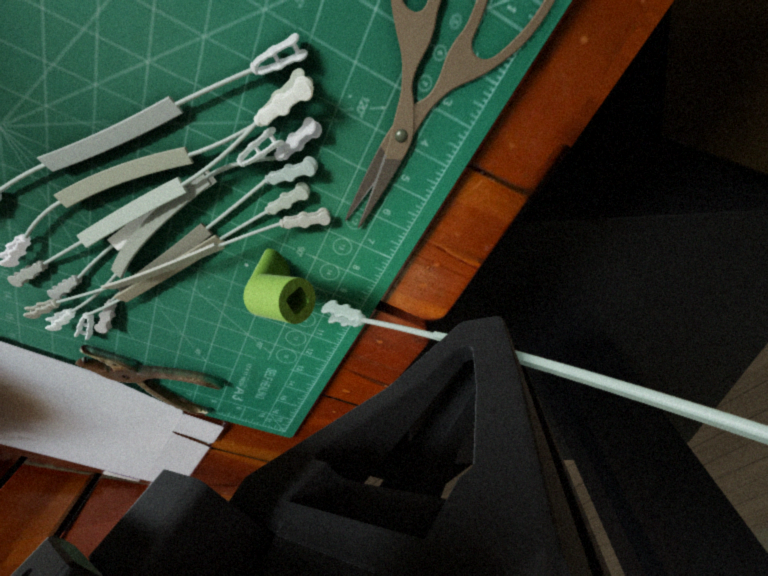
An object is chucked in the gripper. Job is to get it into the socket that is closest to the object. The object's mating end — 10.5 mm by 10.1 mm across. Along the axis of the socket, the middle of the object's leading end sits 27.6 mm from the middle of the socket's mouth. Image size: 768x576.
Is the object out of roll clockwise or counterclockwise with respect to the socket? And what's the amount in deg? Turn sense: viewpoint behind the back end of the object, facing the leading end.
counterclockwise, 1°

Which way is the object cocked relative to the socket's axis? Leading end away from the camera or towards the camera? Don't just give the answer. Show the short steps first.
If it were straight, the object would be seen about 44° from end-on
It's seen about 34° from end-on
Its back end leans 44 - 34 = 10° towards the camera, so its leading end points away from the camera
Answer: away

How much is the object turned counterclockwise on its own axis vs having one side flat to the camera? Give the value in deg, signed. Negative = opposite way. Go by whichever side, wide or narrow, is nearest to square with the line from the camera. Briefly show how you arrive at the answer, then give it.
Across its leading end, its midline runs from (323,315) to (333,306)
Square to the camera, that would run from (326,317) to (331,303)
So it's rolled about 34° clockwise
Answer: -34

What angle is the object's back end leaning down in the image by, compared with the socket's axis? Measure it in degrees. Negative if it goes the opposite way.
+4

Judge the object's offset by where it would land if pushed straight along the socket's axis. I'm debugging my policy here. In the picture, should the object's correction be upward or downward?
Upward
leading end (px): (328,310)
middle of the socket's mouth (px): (298,300)
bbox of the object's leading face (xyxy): [320, 300, 336, 320]
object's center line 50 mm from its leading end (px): (386,329)
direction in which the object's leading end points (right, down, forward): [-0.65, -0.13, 0.75]
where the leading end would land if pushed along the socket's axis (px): (297,305)
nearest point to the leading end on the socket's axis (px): (329,306)
